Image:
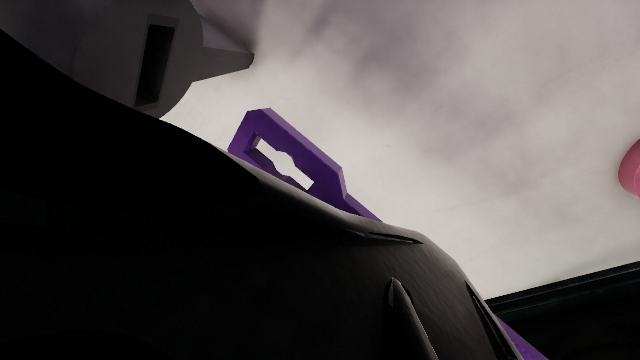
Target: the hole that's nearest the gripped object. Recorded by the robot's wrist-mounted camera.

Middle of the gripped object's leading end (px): (242, 129)
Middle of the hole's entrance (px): (154, 68)
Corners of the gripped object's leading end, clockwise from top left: (248, 106), (260, 105), (236, 148), (224, 153)
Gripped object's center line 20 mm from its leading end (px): (293, 172)
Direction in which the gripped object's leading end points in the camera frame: [-0.77, -0.64, -0.01]
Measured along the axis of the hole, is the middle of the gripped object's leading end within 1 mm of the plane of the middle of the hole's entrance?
No
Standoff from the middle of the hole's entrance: 25.7 mm
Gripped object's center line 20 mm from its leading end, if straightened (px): (298, 167)
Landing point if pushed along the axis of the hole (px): (161, 76)
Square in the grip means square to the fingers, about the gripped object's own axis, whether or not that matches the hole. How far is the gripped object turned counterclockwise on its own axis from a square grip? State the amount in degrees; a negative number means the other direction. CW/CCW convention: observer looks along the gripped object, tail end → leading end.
-0.8
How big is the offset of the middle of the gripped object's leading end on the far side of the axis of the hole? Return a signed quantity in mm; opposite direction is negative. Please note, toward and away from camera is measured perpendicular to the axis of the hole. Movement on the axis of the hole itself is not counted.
3.9
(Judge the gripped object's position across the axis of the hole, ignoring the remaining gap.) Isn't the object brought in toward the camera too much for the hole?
No
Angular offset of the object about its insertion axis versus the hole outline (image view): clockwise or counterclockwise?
clockwise
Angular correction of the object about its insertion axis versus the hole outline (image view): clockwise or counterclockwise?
counterclockwise
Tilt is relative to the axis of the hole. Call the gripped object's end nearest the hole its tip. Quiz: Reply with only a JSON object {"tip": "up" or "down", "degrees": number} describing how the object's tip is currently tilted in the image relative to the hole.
{"tip": "up", "degrees": 6.1}
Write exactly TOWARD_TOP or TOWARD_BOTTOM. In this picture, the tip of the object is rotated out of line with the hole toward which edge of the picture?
TOWARD_TOP
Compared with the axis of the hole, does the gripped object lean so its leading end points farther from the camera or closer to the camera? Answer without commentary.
Farther
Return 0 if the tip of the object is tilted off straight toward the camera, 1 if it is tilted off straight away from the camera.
1
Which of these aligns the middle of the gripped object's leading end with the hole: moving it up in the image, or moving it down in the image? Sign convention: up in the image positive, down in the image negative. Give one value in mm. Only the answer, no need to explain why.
0.6
